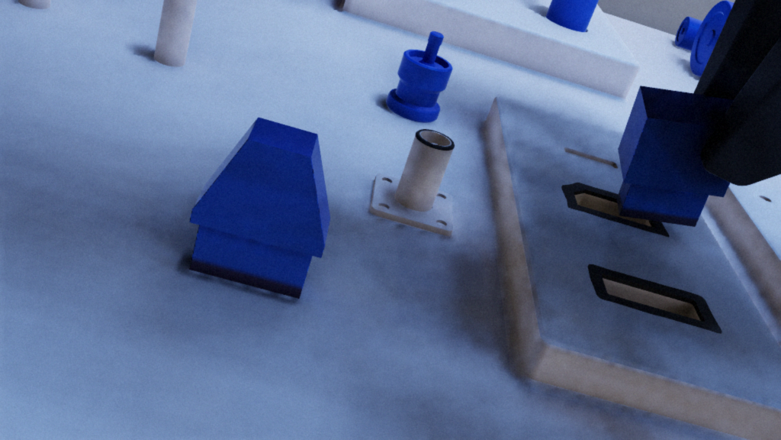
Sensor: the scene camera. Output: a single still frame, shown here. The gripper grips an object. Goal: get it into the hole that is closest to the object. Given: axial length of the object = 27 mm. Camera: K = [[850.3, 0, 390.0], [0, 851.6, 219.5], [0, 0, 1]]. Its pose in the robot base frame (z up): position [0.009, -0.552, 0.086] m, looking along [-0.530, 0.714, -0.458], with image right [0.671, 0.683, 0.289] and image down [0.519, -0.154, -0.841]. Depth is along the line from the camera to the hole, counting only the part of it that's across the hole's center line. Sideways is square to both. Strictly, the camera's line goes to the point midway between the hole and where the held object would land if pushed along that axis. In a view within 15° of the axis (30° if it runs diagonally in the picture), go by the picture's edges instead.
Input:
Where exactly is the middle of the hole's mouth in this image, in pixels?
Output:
(612, 206)

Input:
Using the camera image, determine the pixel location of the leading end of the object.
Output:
(654, 209)

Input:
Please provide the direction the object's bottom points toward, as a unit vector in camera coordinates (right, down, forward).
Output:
[-0.10, 0.75, 0.65]

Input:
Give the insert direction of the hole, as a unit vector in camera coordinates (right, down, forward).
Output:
[-0.29, 0.84, 0.46]

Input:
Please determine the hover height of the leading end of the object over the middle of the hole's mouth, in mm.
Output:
3.0

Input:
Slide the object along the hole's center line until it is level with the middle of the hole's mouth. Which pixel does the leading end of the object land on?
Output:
(649, 221)

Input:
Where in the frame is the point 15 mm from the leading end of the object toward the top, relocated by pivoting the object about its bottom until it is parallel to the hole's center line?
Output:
(685, 150)

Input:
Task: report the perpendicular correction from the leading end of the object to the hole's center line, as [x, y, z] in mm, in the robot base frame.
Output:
[-7.6, -4.0, 0.0]

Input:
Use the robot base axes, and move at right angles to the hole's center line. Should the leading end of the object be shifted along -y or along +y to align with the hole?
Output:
-y

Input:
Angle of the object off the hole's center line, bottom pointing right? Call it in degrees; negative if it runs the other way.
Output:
5

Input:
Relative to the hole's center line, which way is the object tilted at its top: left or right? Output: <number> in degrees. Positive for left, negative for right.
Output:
5

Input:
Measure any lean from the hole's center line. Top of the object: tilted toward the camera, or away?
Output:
Toward

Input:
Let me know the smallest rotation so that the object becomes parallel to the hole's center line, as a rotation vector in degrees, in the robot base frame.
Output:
[-16, -1, 0]
